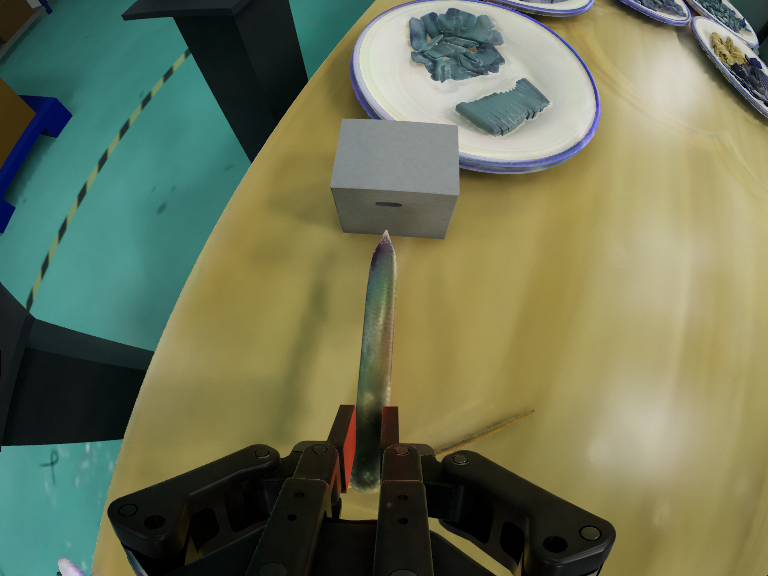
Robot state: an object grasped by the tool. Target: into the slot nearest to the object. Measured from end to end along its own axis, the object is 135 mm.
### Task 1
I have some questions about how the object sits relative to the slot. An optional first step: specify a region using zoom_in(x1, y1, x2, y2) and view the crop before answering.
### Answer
zoom_in(330, 150, 510, 330)
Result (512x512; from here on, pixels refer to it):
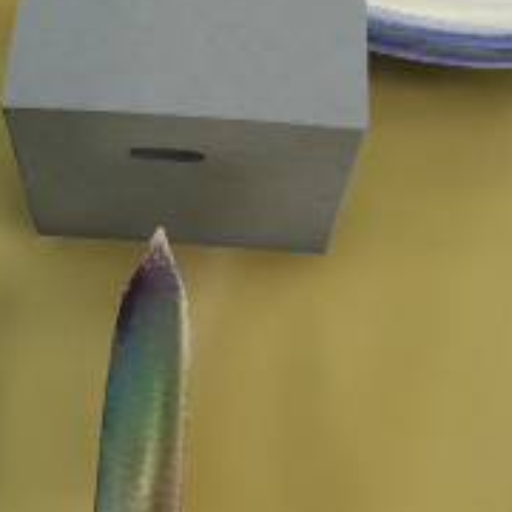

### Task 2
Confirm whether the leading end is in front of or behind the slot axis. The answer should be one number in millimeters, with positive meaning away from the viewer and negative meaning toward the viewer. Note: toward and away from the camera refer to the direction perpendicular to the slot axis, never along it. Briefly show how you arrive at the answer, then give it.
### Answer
Leading end at (160, 227), slot at (166, 154)
Gap along the axis ≈ 13.1 mm
Pushed straight in, it lands at (165, 167)
Its miss has a component of 12.8 px away from the viewer
Scale that way ≈ 2.41 px/mm
Offset = 12.8 / 2.41 = 5.3 mm
Final answer: 5.3

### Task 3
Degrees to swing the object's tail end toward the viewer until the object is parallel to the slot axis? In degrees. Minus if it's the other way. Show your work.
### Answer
If it were straight, the object would be seen about 65° from end-on
It's seen about 57° from end-on
Its tail end leans 65 - 57 = 8° toward the viewer, so its leading end points away from the viewer
Final answer: -8

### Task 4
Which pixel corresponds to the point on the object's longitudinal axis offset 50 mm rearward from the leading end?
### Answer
(140, 470)

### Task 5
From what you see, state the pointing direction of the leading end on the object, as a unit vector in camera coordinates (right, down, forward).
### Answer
[0.07, -0.91, 0.41]

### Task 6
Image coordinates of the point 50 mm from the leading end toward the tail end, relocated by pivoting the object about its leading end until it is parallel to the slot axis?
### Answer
(139, 482)

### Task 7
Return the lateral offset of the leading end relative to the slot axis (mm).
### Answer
5.3 mm
